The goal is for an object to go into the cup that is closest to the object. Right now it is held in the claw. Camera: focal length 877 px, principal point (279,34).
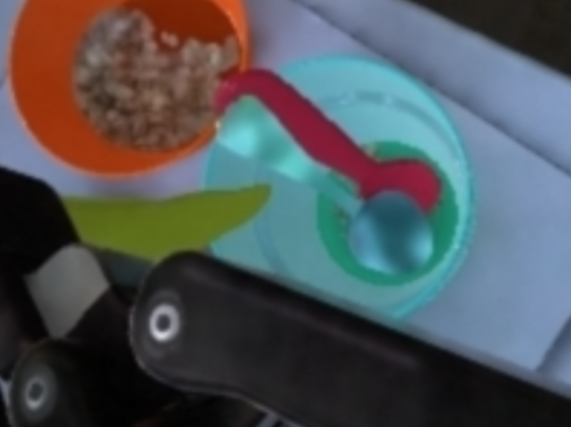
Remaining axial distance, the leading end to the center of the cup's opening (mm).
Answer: Unclear from nearly end-on: probably 0 to 12 mm. A side view would help.
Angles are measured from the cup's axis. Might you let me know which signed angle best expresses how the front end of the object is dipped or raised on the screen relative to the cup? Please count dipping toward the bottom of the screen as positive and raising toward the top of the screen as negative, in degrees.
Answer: -5°
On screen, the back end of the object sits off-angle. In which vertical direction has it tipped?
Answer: Down
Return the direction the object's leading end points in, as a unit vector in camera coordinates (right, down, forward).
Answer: [0.33, 0.15, 0.93]
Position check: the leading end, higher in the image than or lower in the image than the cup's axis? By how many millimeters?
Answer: Lower, 5.4 mm
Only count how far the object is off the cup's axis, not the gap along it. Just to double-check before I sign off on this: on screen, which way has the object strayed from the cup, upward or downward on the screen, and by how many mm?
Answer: Downward, 5.4 mm
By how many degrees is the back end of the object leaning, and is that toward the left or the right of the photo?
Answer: 5°, toward the left.
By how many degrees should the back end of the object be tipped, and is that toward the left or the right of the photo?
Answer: 5°, toward the right.
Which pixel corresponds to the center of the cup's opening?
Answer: (332,189)
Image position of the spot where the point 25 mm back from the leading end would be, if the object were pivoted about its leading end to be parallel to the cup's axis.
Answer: (239,201)
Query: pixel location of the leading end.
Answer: (262,206)
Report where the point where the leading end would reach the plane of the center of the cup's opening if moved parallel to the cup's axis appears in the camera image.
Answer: (268,208)
